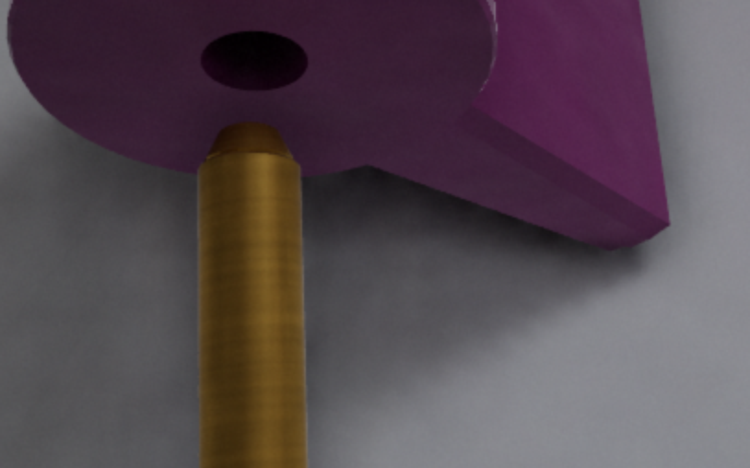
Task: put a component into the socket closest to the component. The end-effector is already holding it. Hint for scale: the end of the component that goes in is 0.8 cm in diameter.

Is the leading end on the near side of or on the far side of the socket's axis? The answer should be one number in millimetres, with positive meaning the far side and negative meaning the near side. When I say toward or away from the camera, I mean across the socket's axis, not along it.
0
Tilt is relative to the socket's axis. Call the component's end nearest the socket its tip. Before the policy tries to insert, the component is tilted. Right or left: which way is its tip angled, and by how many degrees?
Left, 1.8 degrees
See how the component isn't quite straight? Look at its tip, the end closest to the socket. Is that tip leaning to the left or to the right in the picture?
Left
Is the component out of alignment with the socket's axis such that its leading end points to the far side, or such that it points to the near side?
near side
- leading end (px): [248, 130]
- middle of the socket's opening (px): [254, 61]
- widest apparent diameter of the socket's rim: 107 px
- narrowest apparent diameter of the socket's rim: 60 px
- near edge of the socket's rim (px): [255, 30]
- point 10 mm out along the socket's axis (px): [252, 168]
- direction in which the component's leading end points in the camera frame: [-0.04, -0.94, 0.34]
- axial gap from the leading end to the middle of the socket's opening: 6 mm
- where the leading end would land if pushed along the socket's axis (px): [250, 62]
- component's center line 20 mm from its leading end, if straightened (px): [243, 367]
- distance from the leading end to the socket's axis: 0 mm
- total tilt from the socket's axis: 11.0°
